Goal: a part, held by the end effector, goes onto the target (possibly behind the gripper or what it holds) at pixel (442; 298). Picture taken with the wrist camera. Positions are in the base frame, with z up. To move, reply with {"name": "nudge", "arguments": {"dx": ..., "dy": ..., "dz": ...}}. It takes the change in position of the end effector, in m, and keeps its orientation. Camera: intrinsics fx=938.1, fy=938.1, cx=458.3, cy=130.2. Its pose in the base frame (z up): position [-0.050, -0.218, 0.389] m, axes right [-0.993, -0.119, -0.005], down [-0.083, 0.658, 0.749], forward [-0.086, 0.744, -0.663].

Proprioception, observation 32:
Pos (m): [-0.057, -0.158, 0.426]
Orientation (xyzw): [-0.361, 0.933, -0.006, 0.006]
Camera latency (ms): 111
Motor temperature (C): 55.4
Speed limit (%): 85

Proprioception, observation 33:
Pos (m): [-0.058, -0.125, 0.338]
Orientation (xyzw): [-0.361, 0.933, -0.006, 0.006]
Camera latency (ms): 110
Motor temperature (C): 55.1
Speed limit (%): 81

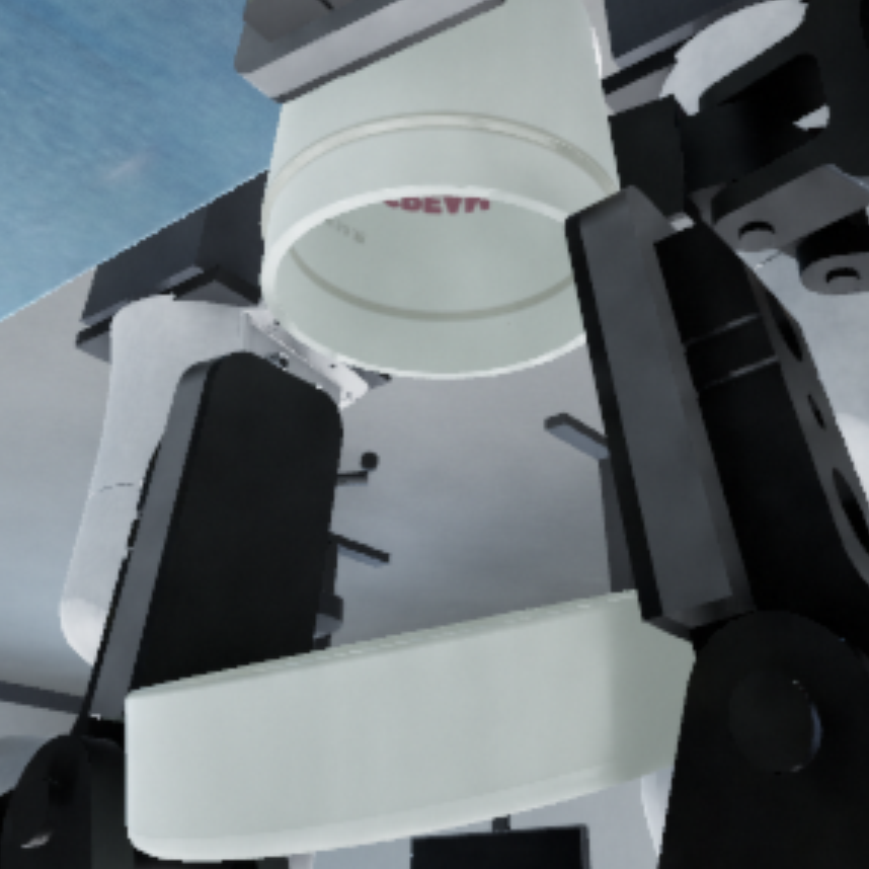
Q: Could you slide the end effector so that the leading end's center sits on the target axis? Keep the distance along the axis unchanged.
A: {"name": "nudge", "arguments": {"dx": -0.001, "dy": 0.008, "dz": 0.000}}
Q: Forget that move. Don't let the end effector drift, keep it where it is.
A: {"name": "nudge", "arguments": {"dx": 0.000, "dy": 0.000, "dz": 0.000}}
